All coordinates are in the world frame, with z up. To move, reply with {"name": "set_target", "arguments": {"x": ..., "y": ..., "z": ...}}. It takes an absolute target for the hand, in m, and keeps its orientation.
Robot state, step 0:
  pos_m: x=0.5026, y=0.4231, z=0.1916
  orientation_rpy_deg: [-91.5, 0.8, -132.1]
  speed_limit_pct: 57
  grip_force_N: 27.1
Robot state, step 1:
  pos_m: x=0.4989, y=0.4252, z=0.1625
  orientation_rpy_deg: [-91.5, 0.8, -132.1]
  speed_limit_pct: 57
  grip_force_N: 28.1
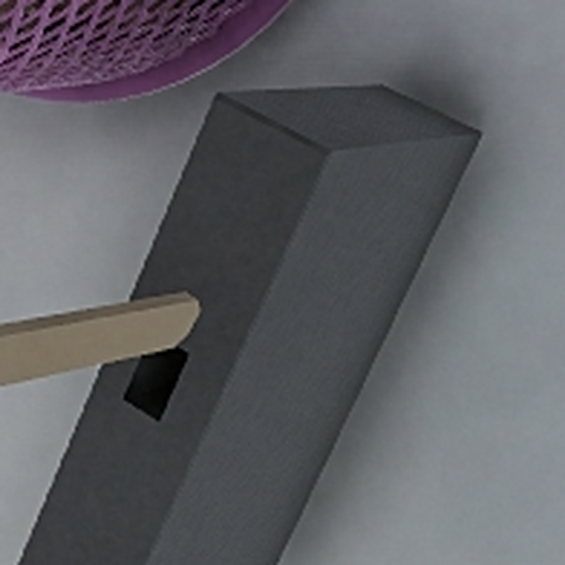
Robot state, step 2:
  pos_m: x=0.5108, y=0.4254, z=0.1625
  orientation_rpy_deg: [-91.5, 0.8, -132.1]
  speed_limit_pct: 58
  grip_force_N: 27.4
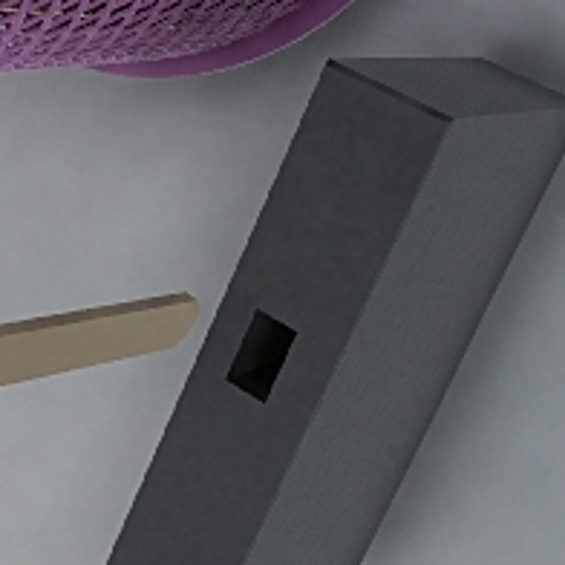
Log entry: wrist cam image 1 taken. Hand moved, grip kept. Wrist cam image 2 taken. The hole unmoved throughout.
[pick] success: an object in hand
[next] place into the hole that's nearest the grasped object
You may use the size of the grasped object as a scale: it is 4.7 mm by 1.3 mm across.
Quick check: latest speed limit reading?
58%
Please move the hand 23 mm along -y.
{"name": "set_target", "arguments": {"x": 0.5108, "y": 0.4024, "z": 0.1625}}
